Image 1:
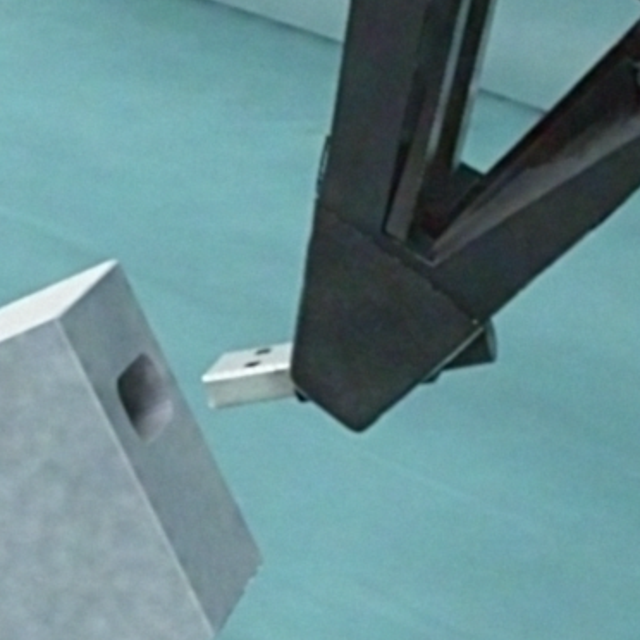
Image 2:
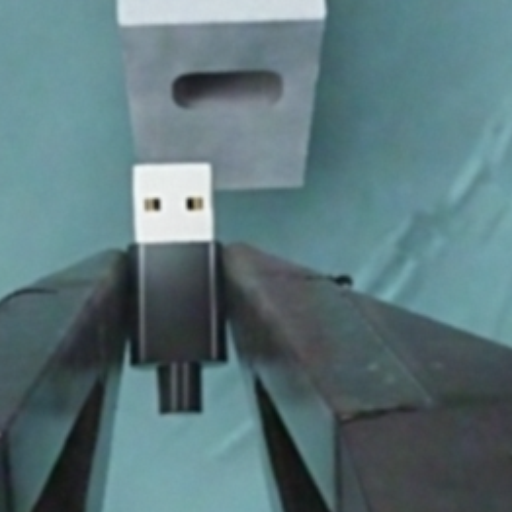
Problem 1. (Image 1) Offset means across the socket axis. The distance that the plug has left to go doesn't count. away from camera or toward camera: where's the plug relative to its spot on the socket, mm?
toward camera, 8.9 mm
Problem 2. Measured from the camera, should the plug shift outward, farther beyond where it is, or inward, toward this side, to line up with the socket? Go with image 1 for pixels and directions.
Outward
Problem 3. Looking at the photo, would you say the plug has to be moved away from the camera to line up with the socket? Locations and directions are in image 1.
Yes
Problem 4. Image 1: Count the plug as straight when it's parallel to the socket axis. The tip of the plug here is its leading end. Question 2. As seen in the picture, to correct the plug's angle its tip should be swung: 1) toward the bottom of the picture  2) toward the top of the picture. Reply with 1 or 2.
1
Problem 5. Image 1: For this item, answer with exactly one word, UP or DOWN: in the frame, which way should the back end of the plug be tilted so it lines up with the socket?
UP
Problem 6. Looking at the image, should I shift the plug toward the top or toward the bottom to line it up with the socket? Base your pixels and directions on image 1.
Shift it toward the top of the image.
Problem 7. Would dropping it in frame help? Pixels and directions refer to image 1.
No
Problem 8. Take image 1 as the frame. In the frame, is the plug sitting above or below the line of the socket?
Below
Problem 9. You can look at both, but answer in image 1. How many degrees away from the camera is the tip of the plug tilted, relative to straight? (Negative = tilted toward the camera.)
-2°
